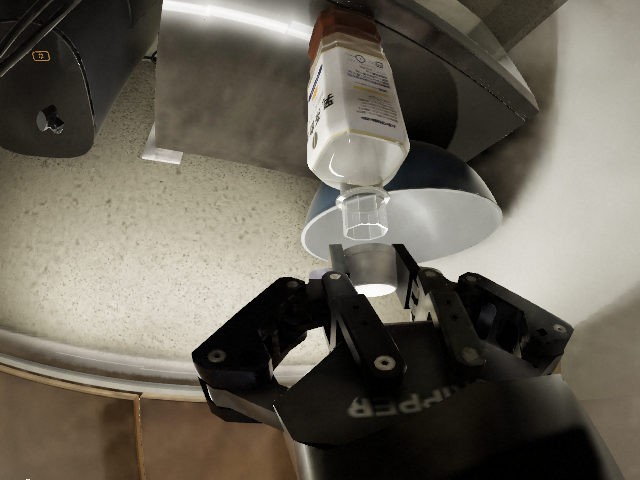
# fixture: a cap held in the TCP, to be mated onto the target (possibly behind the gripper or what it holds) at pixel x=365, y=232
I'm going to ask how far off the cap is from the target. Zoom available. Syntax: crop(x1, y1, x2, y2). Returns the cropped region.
crop(290, 200, 410, 320)
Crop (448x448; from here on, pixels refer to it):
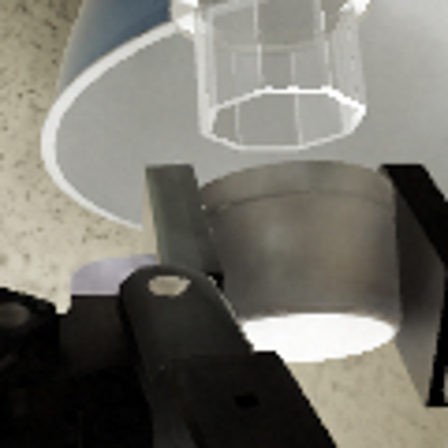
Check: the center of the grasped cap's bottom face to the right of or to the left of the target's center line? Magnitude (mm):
right, 0.1 mm
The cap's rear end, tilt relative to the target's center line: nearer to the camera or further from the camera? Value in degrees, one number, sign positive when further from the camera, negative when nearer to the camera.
-4
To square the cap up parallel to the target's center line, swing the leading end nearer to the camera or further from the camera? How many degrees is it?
nearer, 4°
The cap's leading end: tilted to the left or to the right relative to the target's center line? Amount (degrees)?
0°
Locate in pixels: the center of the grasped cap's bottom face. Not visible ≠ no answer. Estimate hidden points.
(289, 201)
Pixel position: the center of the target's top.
(282, 122)
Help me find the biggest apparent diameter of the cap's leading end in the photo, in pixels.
209 px
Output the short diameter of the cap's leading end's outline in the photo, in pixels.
76 px
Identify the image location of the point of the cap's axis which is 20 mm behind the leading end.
(299, 329)
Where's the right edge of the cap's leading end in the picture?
(393, 192)
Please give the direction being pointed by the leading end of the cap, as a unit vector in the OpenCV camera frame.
[-0.01, -0.91, 0.42]
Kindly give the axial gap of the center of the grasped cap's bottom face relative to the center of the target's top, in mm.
13.0 mm
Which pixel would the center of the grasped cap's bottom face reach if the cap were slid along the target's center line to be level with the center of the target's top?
(283, 121)
